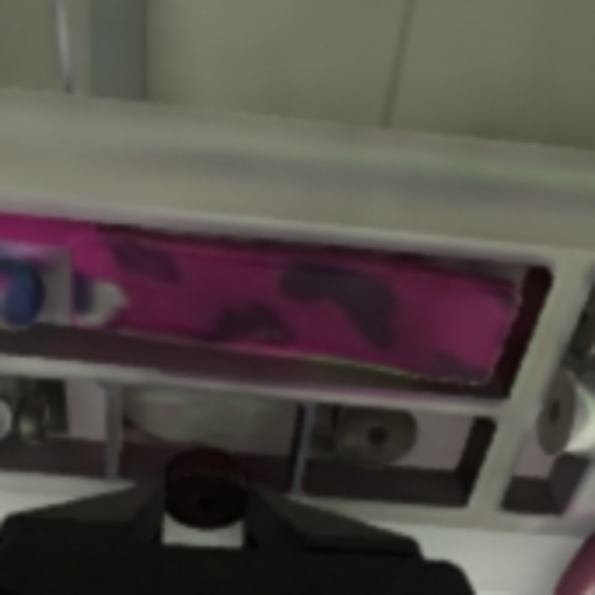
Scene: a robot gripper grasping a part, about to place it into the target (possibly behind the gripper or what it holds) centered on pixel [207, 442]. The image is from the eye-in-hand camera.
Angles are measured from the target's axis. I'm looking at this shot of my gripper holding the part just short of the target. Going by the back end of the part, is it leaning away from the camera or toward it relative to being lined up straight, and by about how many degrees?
Away from the camera, 5.9°
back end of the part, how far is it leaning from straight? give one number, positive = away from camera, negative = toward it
+5.9°
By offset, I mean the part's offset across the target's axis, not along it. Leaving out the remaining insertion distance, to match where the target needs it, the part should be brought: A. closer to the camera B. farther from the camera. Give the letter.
A
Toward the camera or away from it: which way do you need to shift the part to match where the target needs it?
Toward
